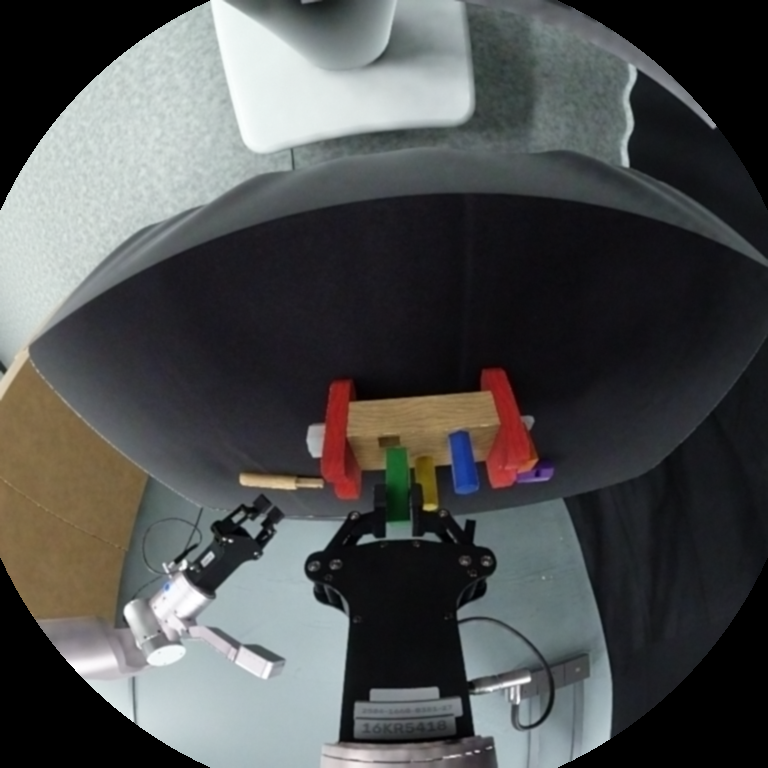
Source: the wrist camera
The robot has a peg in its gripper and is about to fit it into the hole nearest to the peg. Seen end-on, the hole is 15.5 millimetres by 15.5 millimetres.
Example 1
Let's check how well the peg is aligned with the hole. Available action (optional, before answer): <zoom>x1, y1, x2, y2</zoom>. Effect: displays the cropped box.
<zoom>350, 410, 450, 510</zoom>
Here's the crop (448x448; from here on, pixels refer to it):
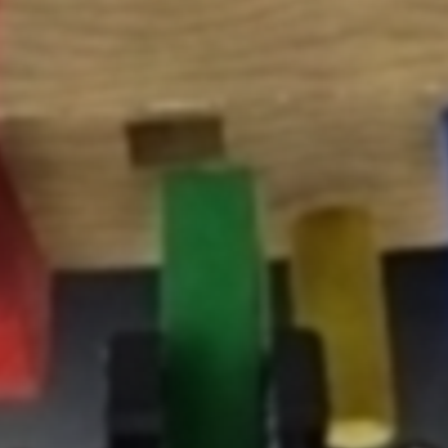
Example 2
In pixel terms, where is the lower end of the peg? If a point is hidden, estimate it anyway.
(212, 187)
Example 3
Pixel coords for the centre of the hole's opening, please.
(176, 145)
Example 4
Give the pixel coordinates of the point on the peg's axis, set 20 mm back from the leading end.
(216, 301)
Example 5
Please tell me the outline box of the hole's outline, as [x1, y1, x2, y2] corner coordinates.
[122, 117, 228, 170]
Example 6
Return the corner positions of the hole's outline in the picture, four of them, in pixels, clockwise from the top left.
(122, 123), (222, 117), (228, 165), (134, 170)
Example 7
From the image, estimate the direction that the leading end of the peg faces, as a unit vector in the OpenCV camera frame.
[-0.01, -0.76, 0.65]
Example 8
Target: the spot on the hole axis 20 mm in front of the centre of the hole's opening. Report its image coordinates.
(178, 258)
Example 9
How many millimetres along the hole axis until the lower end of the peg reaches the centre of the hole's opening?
4 mm
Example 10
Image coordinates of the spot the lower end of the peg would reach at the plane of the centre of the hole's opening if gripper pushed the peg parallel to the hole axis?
(211, 164)
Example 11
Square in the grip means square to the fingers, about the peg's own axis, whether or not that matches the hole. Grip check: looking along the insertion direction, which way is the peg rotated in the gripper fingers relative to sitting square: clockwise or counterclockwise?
Counterclockwise
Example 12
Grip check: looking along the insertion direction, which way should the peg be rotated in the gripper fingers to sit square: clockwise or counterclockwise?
Clockwise
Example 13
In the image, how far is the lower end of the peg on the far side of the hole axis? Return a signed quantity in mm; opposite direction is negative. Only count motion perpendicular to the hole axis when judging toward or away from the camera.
7
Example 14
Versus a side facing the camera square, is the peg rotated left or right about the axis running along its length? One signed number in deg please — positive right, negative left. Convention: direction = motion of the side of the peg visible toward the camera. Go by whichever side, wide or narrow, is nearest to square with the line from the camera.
-8
